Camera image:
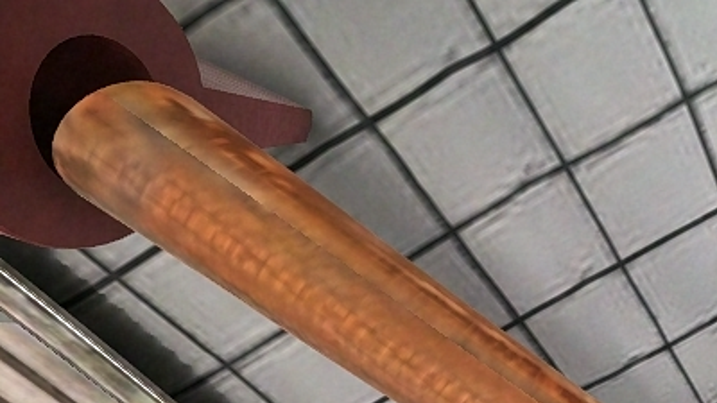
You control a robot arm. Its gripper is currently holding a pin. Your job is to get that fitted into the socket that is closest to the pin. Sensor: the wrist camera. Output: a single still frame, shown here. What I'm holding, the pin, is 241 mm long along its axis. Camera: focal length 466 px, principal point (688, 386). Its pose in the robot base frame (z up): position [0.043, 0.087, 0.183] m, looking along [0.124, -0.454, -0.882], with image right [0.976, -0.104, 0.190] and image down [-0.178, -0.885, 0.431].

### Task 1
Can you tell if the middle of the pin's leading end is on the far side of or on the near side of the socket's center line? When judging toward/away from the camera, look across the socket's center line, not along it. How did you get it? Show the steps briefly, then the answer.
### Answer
Leading end at (128, 139), socket at (104, 121)
Gap along the axis ≈ 6.0 mm
Pushed straight in, it lands at (82, 120)
Its miss has a component of 20.8 px to the near side
Scale that way ≈ 5.44 px/mm
Offset = 20.8 / 5.44 = 3.8 mm
Final answer: near side
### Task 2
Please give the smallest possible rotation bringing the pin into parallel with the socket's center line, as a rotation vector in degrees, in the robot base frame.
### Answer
[4, 6, 15]
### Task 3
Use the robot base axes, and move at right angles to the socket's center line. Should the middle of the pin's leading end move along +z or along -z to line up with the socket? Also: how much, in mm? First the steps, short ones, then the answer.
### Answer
Move toward the bottom of the picture ≈ -1.4 mm, along [-0.53, -0.80, 0.29]
Move to the far side ≈ 3.8 mm, along [-0.16, -0.24, -0.96]
z: -1.4 × 0.29 + 3.8 × -0.96 = -4.1 mm
Final answer: -z, 4.1 mm
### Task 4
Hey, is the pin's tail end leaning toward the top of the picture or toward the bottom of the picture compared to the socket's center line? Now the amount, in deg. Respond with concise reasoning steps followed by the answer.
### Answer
Leading end at (128, 139)
50 mm back along its center line: (393, 322)
If it were straight, that would be at (431, 263)
The difference has a component of 67.8 px toward the bottom of the picture
At about 4.72 px/mm, that's 67.8 / 4.72 = 14.4 mm
Its tail end leans asin(14.4 / 50) = 17° that way, so its leading end points toward the top of the picture
Final answer: down, 17 degrees
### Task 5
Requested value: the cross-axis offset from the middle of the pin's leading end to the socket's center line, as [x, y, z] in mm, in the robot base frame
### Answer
[0.1, 0.2, -4.1]
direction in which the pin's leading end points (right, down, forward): [-0.74, -0.60, -0.31]
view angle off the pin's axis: 57 degrees
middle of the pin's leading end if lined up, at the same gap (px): (147, 139)
